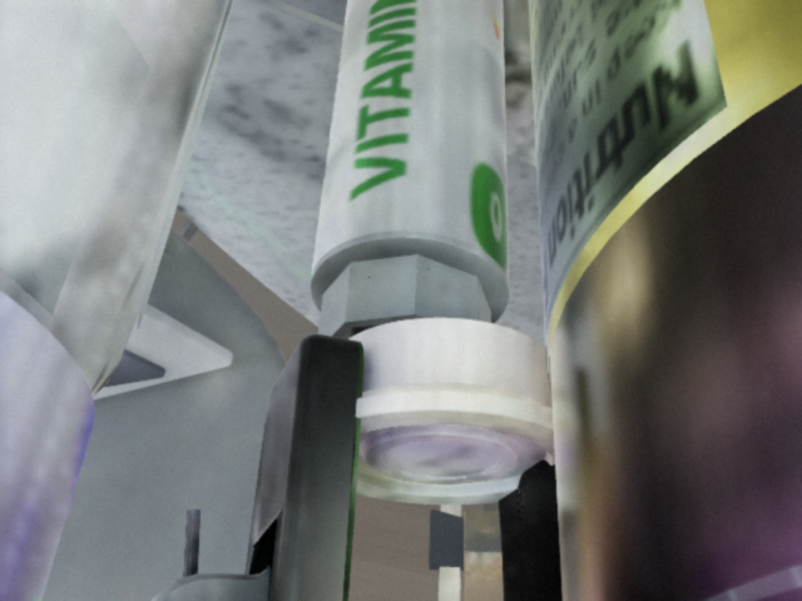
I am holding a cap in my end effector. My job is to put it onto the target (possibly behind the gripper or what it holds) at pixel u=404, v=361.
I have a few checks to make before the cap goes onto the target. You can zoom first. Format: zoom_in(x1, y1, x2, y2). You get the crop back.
zoom_in(180, 151, 630, 601)
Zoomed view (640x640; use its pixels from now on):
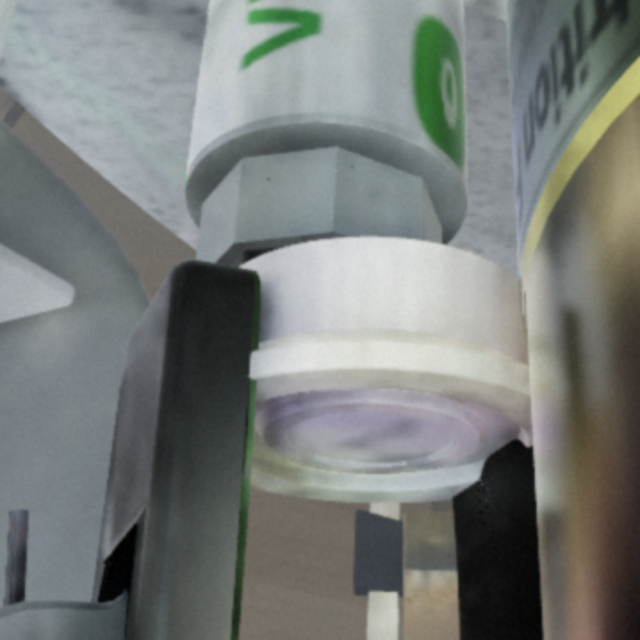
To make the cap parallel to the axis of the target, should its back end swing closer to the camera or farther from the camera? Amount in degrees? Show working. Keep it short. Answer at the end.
If it were straight, the cap would be seen about 61° from end-on
It's seen about 65° from end-on
Its back end leans 65 - 61 = 4° farther from the camera, so its leading end points closer to the camera
Answer: Closer, 4 deg
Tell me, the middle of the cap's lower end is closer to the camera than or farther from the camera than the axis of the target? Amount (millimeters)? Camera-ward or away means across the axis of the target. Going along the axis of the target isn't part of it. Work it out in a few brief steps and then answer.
Leading end at [371, 308], target at [318, 298]
Gap along the axis ≈ 2.9 mm
Pushed straight on, it lands at [372, 280]
Its miss has a component of 20.2 px closer to the camera
Scale that way ≈ 5.3 px/mm
Offset = 20.2 / 5.3 = 3.8 mm
Answer: Closer, 3.8 mm
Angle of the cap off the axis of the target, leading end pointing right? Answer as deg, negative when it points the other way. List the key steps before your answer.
Leading end at [371, 308]
10 mm back along its center line: [371, 412]
If it were straight, that would be at [368, 410]
The difference has a component of 3.1 px right
At about 11.58 px/mm, that's 3.1 / 11.58 = 0.3 mm
Its back end leans asin(0.3 / 10) = 2° that way, so its leading end points left
Answer: -2
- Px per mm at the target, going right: 10.6
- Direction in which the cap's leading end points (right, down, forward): [0.02, -0.87, 0.50]
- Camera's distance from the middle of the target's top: 11.6 cm
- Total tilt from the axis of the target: 4 deg
